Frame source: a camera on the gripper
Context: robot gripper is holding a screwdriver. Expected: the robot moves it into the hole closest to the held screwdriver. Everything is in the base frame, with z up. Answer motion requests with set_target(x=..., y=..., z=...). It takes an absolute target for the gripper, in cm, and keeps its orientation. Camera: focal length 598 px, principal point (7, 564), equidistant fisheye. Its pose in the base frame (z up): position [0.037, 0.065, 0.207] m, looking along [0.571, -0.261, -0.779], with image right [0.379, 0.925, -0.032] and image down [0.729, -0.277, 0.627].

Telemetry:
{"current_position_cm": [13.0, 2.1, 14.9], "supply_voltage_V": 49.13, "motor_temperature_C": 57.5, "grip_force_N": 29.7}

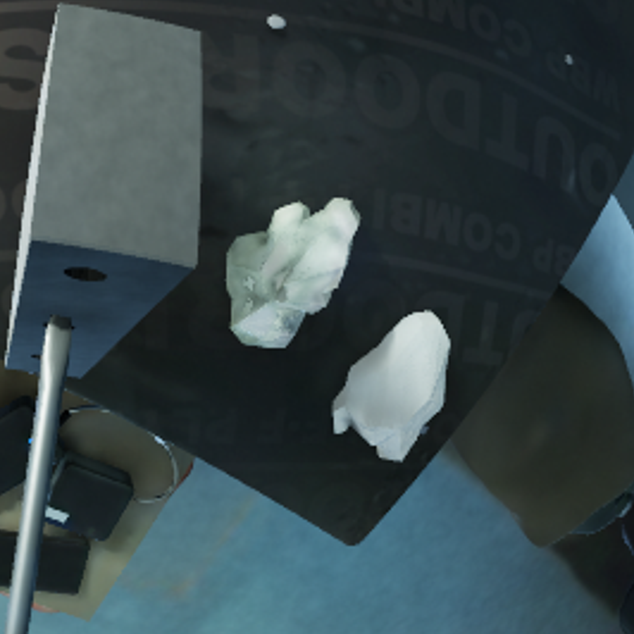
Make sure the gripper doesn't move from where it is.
set_target(x=13.0, y=2.1, z=14.9)
